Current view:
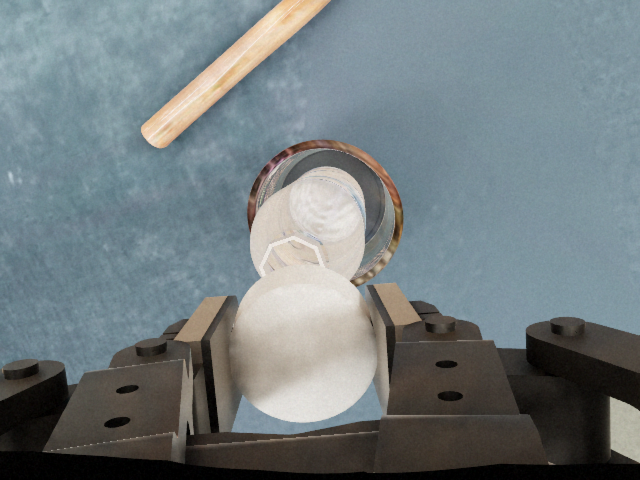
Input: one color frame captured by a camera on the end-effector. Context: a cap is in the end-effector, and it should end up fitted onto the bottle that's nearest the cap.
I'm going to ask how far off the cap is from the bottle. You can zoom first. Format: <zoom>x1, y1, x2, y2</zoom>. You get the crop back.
<zoom>210, 130, 490, 410</zoom>
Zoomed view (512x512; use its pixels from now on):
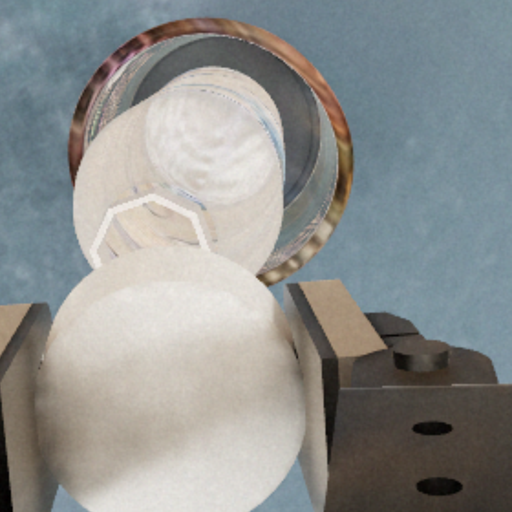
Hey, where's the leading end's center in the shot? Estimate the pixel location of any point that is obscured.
(170,365)
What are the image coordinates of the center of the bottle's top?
(150,254)
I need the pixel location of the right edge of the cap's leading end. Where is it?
(295,364)
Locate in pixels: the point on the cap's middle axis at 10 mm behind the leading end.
(170,400)
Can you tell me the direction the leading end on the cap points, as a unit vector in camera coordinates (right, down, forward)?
[-0.02, -0.25, 0.97]
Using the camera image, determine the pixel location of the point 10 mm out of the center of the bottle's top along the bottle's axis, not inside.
(145,264)
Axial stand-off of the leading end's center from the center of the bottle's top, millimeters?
Hard to tell from nearly end-on: about 79 to 104 mm. A look from the side would help.
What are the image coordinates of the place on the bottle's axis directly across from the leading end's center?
(64,411)
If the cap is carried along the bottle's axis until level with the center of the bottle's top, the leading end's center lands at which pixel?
(215,226)
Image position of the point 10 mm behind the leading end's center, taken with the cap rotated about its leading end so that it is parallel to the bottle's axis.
(162,392)
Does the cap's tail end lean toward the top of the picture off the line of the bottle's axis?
No
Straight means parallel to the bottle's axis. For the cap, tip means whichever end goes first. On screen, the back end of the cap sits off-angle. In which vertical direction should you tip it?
Up
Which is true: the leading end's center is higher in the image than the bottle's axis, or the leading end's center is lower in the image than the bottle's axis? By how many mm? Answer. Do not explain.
Higher, 6.1 mm
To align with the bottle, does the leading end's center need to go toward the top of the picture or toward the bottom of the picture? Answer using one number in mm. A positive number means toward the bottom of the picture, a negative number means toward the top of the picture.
+6.1
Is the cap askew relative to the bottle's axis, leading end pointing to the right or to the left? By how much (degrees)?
Left, 5°
